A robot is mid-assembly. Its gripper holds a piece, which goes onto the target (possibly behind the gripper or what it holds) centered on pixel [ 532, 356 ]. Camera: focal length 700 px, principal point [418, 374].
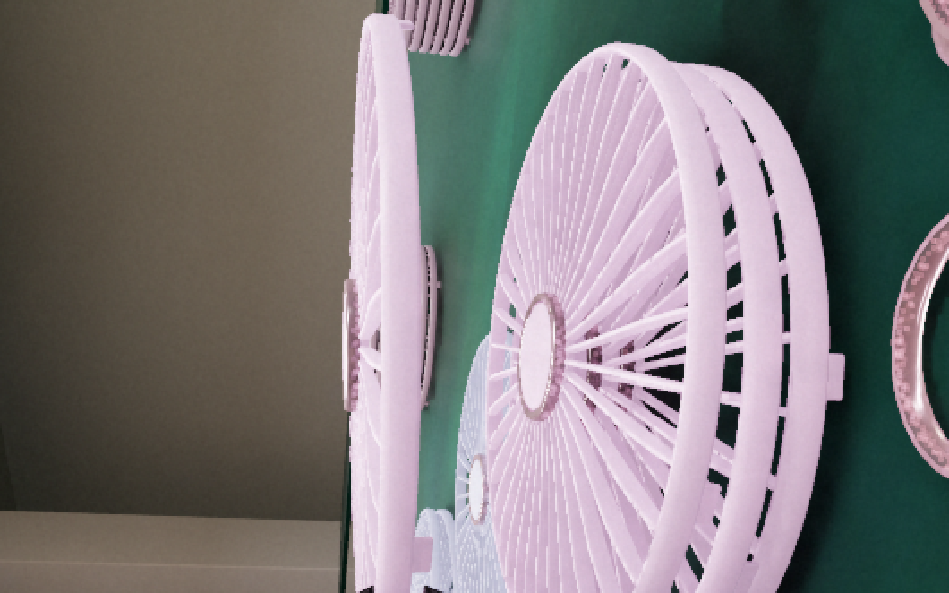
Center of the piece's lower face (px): [395, 346]
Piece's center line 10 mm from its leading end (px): [353, 345]
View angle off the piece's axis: 85°
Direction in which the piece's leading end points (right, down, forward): [0.99, 0.00, 0.13]
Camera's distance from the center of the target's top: 17.4 cm
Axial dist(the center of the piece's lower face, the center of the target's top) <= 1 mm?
No
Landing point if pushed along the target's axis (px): [533, 354]
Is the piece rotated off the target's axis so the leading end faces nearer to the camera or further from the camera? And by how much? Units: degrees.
1° further
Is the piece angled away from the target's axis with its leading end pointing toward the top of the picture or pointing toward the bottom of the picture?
Up
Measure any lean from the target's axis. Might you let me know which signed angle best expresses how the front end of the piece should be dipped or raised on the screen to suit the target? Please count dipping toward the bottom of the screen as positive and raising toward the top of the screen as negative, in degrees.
+3°
